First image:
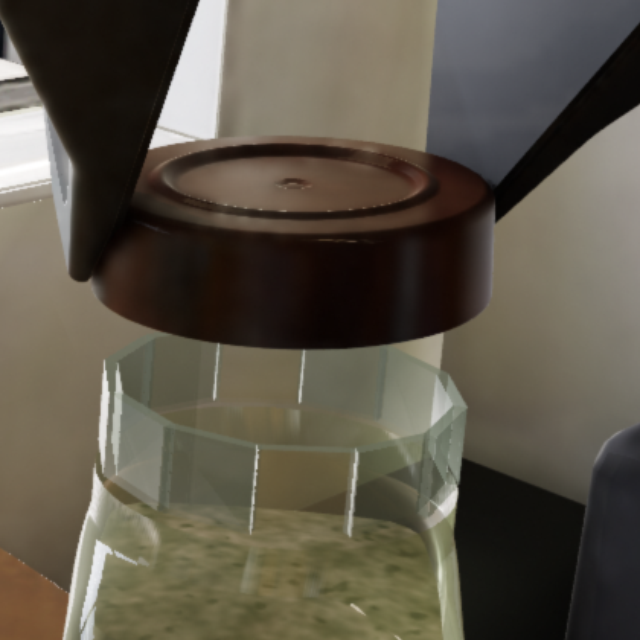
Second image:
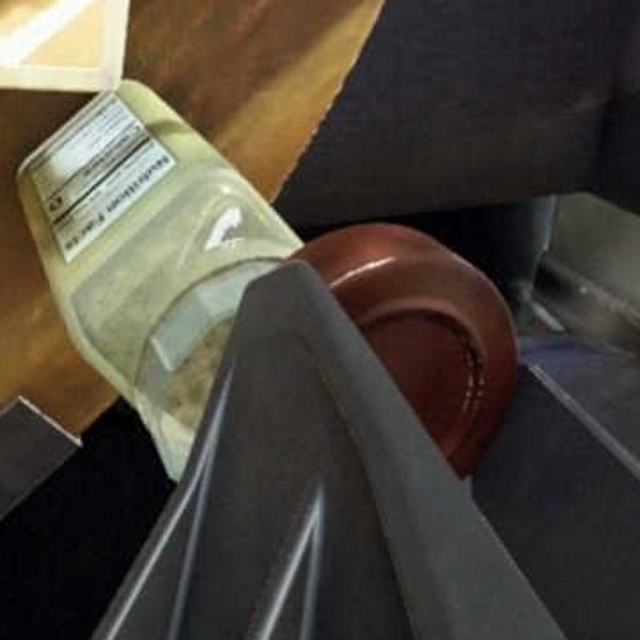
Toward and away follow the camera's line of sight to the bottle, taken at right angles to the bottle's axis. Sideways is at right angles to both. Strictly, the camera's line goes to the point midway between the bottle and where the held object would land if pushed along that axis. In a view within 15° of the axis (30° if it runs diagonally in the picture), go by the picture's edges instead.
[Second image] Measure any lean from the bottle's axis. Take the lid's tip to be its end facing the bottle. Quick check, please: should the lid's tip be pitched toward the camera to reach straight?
Yes

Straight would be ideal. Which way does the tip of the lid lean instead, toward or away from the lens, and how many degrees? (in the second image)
Away from the lens, 4°

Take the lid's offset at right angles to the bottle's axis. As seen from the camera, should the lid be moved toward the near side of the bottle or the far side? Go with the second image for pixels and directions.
far

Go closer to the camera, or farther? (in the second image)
Farther.

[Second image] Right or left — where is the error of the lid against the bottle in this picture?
Right

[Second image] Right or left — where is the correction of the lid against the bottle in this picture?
Left
